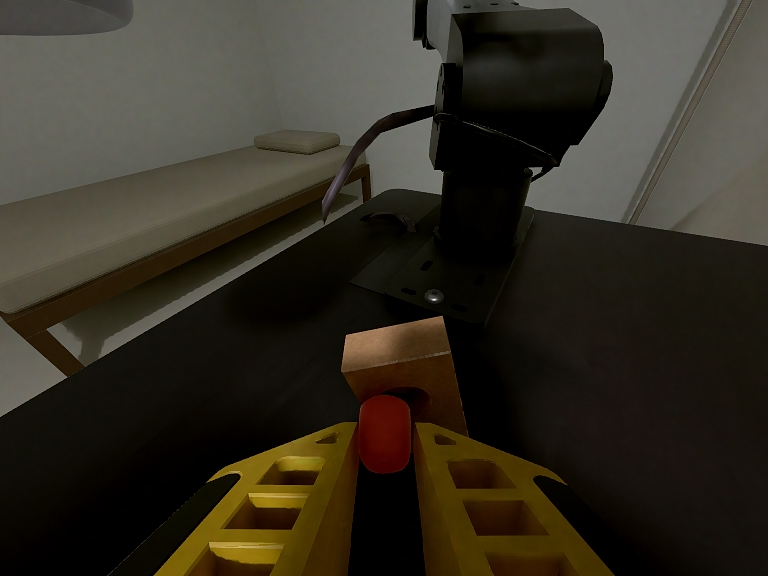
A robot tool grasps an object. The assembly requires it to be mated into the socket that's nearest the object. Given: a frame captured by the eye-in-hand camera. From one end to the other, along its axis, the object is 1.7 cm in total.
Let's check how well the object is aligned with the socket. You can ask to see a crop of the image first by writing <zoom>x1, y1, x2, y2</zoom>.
<zoom>310, 340, 460, 490</zoom>
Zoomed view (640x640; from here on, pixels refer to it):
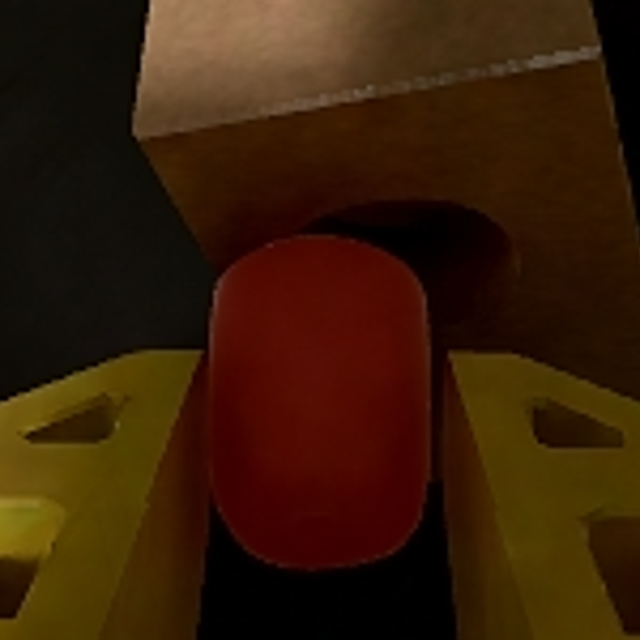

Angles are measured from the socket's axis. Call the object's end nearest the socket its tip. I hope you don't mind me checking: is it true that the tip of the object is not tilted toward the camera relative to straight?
Yes

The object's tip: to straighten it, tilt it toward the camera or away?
Toward, by 5°.

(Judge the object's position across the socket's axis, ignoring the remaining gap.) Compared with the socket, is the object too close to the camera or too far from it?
Too close

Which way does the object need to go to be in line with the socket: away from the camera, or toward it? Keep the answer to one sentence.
It needs to go away from the camera.

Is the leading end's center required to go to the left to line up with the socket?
No

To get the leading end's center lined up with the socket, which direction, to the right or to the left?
Right
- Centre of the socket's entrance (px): (400, 269)
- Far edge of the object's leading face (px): (324, 362)
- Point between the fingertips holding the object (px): (319, 410)
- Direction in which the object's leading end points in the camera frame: [0.01, -0.54, 0.84]

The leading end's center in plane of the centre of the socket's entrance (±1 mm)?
No
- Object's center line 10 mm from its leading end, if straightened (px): (320, 434)
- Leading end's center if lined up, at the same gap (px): (402, 310)
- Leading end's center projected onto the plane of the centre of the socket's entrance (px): (320, 258)
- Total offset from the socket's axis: 6.5 mm
